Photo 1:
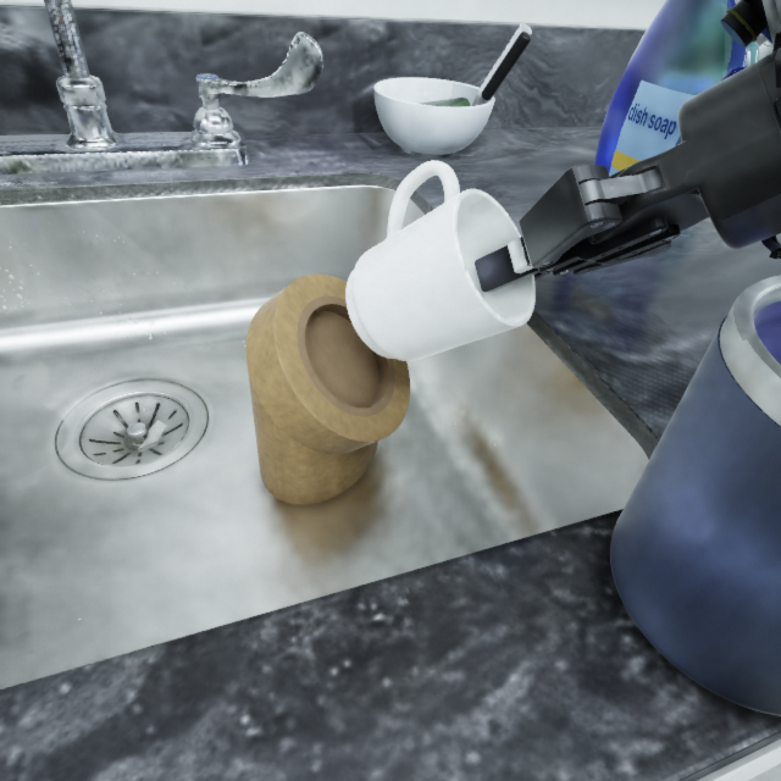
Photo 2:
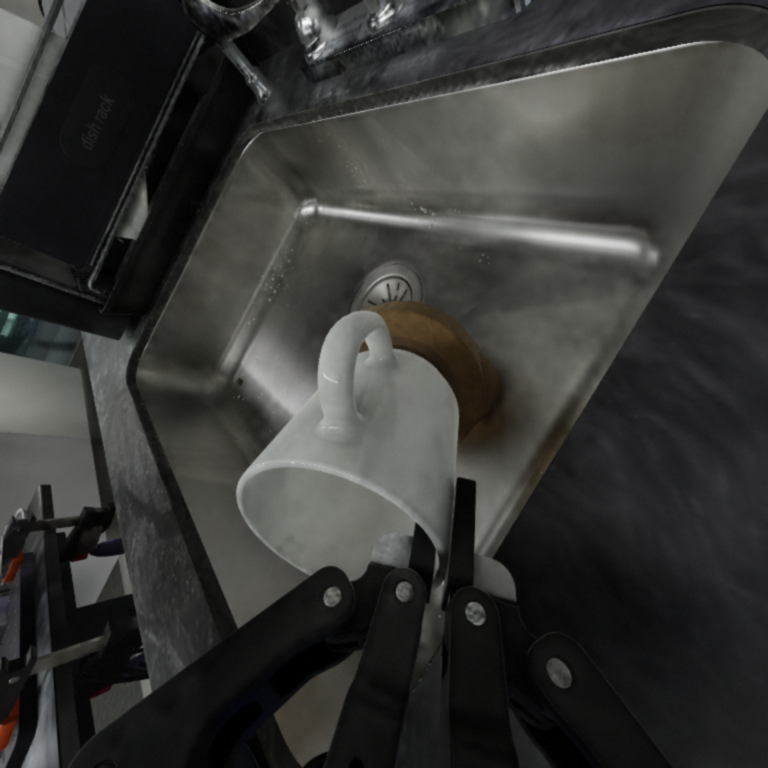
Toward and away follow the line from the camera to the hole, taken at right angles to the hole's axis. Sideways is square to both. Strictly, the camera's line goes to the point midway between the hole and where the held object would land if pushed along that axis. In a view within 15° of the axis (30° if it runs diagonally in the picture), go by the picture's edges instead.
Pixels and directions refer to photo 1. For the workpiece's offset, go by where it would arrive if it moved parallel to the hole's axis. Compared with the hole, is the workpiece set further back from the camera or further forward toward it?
Further back

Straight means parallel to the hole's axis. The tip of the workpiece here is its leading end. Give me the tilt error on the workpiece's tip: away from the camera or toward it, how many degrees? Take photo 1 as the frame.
Away from the camera, 4°

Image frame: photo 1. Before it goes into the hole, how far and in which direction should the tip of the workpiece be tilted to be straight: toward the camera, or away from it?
4° toward the camera

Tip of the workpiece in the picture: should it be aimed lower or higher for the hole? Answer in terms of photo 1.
lower

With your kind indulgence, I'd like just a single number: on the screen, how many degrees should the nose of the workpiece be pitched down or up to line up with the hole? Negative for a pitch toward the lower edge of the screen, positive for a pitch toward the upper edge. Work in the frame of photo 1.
-5°

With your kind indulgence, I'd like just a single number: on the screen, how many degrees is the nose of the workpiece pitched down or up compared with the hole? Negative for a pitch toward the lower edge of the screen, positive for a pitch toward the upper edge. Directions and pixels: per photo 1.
+5°

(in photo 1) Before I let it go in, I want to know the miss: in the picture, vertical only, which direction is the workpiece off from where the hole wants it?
Up

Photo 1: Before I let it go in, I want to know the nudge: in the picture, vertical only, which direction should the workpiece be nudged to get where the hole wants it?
Down

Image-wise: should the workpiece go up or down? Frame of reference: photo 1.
Down
